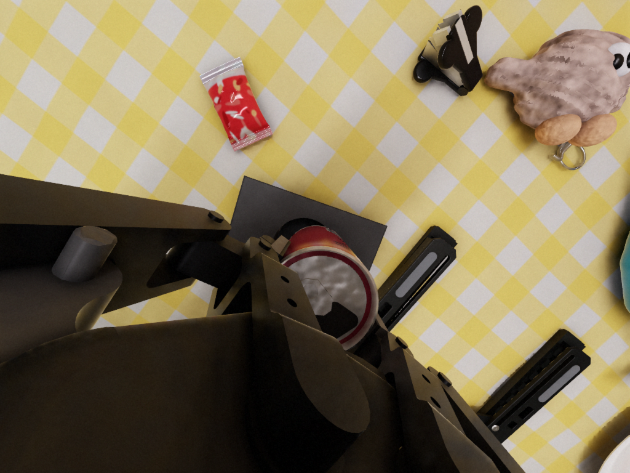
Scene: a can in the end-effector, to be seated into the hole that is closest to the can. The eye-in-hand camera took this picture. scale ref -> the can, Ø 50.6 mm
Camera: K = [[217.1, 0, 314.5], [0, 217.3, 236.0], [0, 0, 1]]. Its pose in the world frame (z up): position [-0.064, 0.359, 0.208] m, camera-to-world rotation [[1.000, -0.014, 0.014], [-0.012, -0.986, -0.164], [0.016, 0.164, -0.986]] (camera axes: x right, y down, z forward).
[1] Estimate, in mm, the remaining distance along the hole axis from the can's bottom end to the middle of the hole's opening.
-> Hard to tell when looking along the axis: probably 0 to 4 mm. A look from the side would settle it.

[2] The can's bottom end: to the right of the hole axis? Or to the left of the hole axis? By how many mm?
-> 10.0 mm right

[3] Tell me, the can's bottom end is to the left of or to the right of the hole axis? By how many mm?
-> 10.0 mm right
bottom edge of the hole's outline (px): (303, 279)

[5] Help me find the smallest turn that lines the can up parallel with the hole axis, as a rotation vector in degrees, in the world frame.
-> [1, 0, 0]

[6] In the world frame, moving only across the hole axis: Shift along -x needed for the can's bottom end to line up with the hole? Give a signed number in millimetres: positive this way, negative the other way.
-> 9.9
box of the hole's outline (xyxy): [271, 218, 334, 279]
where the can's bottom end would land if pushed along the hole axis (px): (315, 255)

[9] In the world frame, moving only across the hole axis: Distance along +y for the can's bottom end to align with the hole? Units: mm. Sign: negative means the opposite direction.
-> 5.5
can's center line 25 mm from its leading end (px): (316, 264)
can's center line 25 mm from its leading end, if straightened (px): (316, 265)

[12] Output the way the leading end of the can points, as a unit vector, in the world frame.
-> [0.00, -0.01, -1.00]

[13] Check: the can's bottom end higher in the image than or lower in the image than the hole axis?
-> lower
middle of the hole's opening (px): (303, 249)

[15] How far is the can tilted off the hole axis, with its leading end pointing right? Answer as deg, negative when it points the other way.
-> 0

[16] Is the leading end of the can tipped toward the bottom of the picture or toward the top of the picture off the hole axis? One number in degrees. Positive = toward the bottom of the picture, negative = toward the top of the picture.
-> 1
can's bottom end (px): (315, 256)
